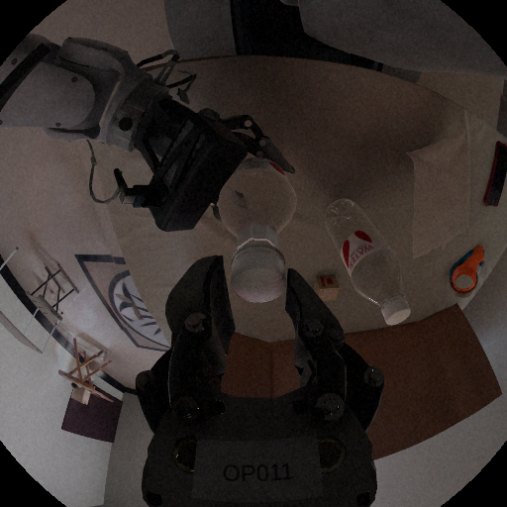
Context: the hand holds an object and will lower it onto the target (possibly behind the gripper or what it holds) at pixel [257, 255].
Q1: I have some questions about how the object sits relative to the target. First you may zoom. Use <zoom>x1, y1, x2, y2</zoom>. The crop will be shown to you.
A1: <zoom>210, 200, 310, 300</zoom>
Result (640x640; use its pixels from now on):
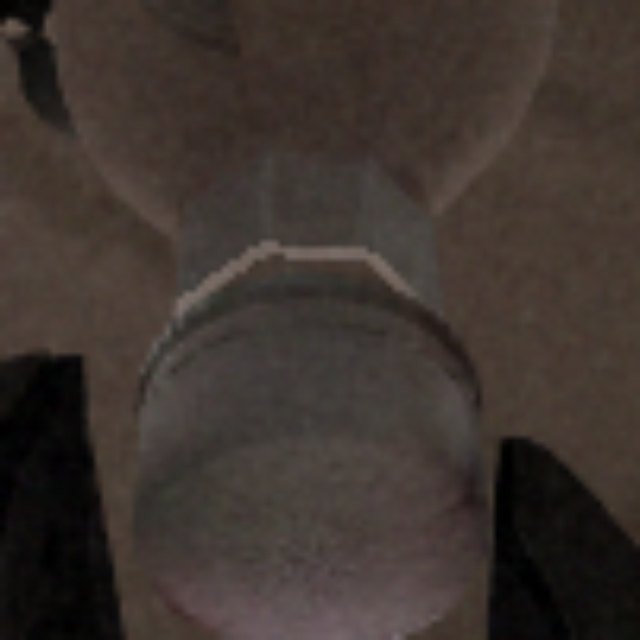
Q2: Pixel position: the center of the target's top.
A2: (305, 355)
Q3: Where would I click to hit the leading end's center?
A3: (308, 407)
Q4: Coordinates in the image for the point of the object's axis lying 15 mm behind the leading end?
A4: (310, 523)
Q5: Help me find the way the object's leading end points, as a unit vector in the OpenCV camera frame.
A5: [0.01, -0.66, 0.75]
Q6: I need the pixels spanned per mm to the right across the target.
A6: 10.4
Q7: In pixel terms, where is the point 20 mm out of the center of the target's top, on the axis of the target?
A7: (304, 504)
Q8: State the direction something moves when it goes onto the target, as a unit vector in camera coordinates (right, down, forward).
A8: [0.02, -0.63, 0.77]
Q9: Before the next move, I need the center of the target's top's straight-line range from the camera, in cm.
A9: 13.4 cm
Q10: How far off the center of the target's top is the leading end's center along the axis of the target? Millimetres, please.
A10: 2 mm
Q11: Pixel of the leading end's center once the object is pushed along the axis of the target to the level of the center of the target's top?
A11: (309, 393)
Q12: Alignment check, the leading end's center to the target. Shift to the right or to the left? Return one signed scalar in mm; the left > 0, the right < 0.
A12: 0
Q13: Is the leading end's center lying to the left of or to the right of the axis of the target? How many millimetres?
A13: 0 mm
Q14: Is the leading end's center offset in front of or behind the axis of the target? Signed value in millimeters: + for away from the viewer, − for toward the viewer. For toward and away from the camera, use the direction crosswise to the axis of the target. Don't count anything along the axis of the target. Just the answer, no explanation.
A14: +5
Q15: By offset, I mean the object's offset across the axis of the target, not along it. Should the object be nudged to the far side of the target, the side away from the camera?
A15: No
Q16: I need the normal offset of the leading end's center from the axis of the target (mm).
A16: 5 mm
